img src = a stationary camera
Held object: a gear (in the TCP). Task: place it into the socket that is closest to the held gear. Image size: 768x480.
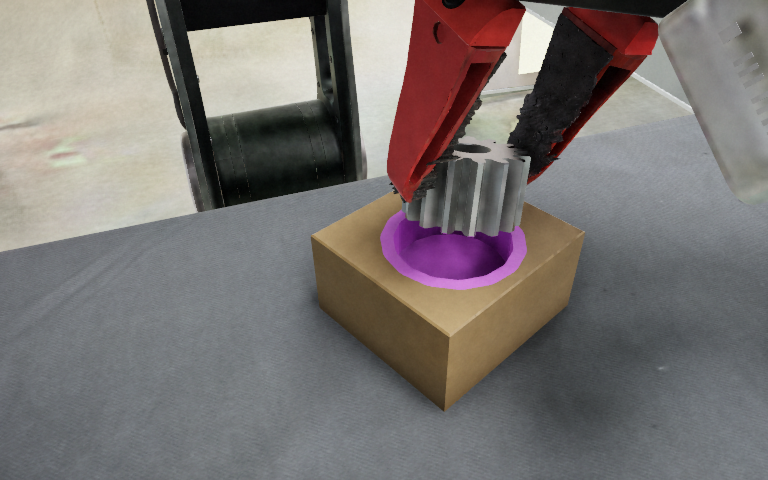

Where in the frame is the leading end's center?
(460, 216)

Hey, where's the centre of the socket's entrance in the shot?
(452, 239)

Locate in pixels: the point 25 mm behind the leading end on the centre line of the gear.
(468, 147)

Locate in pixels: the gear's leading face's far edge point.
(460, 199)

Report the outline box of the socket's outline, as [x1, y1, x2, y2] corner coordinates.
[393, 205, 513, 279]

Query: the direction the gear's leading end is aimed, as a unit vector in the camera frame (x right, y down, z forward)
[-0.07, 0.93, 0.36]

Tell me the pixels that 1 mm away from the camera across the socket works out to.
1.7

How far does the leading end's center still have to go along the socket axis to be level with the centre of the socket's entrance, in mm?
10.0 mm

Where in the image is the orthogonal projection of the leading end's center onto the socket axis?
(454, 217)

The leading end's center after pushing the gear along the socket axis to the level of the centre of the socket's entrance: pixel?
(458, 237)

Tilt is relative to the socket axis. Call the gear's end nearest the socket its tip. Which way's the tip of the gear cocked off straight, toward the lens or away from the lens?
Toward

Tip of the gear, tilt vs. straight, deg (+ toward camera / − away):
18°

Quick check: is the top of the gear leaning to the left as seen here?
No.

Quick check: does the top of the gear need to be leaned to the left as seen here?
Yes.

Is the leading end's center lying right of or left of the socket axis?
Right

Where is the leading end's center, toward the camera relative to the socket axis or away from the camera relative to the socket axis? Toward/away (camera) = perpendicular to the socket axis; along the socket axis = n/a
Away
